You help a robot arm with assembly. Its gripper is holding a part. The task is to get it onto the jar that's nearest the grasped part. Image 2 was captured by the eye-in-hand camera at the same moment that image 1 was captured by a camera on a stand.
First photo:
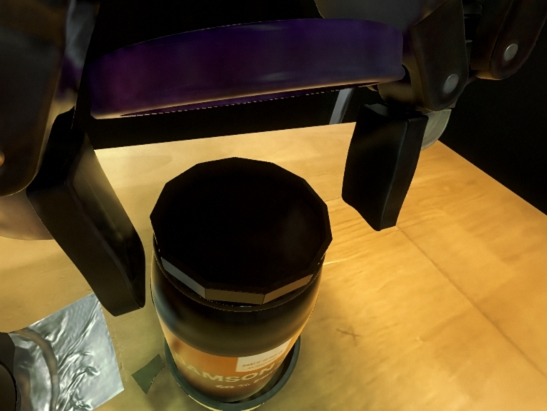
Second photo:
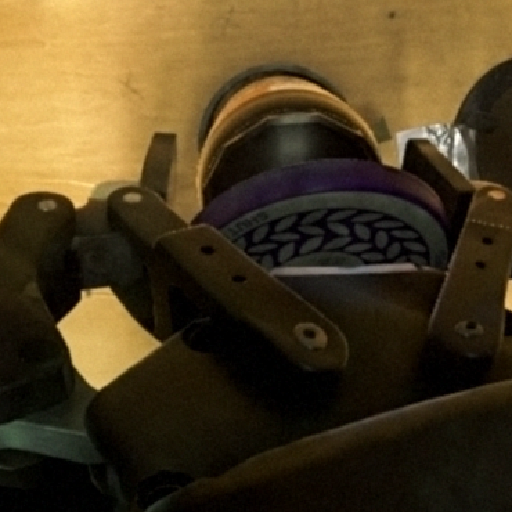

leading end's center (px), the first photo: (251, 100)
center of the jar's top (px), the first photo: (245, 210)
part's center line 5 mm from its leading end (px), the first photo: (248, 77)
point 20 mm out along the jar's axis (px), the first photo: (251, 163)
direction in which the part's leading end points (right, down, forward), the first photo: [0.12, 0.93, 0.36]
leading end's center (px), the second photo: (314, 261)
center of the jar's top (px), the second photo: (298, 210)
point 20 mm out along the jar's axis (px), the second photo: (304, 230)
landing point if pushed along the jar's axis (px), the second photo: (302, 216)
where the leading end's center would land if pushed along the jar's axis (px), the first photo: (240, 206)
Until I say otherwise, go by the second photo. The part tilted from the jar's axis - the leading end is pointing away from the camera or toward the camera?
toward
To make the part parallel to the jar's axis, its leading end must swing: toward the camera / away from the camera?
away
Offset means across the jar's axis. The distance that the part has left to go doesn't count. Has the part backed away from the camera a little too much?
Yes
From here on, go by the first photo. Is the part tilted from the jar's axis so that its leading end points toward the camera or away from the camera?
toward
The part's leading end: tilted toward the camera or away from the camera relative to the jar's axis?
toward
